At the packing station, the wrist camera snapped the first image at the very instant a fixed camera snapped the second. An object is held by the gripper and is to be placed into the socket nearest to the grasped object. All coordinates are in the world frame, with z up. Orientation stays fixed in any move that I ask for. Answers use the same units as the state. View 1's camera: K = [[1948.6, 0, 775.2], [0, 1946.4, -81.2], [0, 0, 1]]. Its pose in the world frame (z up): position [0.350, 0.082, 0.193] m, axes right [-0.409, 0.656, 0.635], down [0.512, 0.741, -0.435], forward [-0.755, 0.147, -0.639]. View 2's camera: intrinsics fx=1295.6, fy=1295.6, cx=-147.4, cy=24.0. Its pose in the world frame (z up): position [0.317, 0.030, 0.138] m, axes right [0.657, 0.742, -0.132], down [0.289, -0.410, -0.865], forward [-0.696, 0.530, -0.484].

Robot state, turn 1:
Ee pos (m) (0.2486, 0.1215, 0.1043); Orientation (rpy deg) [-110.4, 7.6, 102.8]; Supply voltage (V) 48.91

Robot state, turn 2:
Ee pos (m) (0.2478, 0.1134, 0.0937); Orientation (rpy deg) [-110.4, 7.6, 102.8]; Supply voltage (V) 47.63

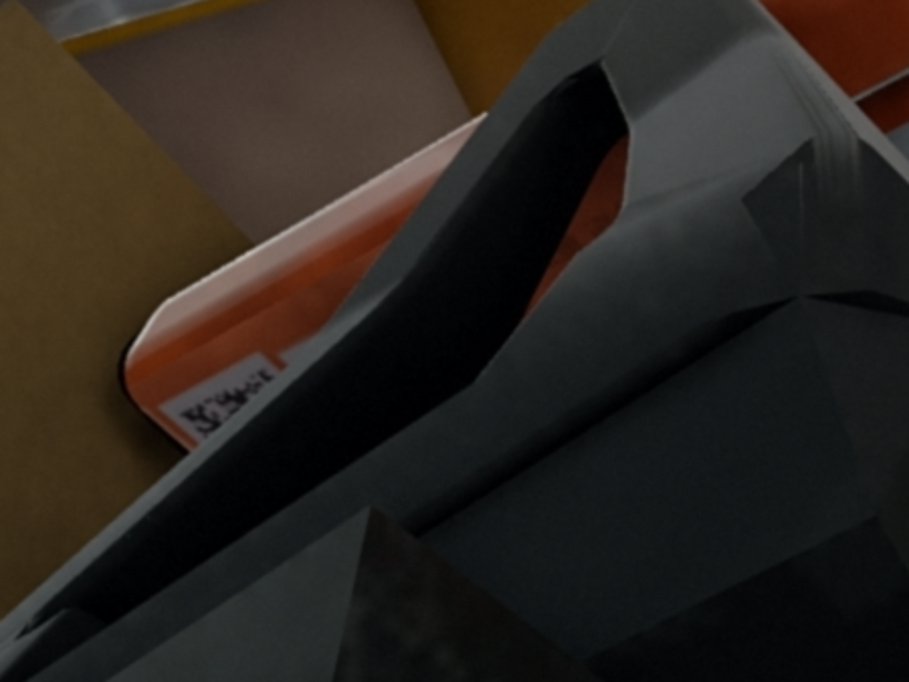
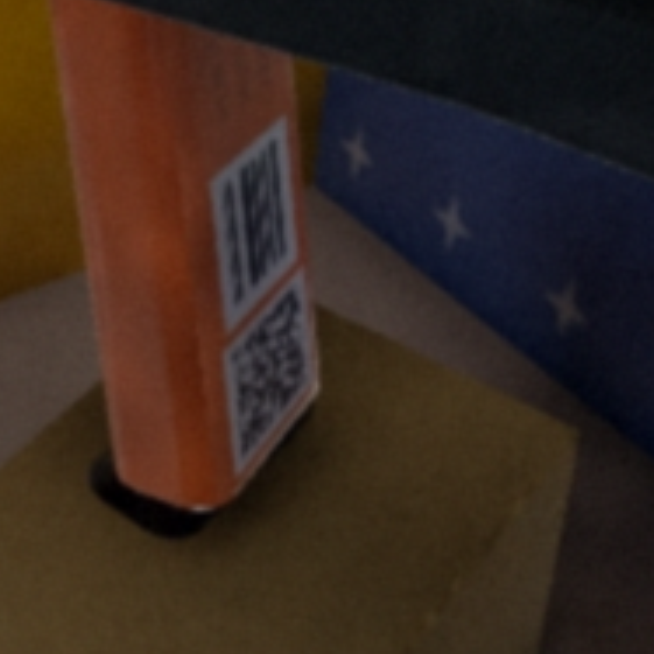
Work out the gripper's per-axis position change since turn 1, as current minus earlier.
(-0.0008, -0.0081, -0.0106)

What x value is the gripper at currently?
0.2478 m
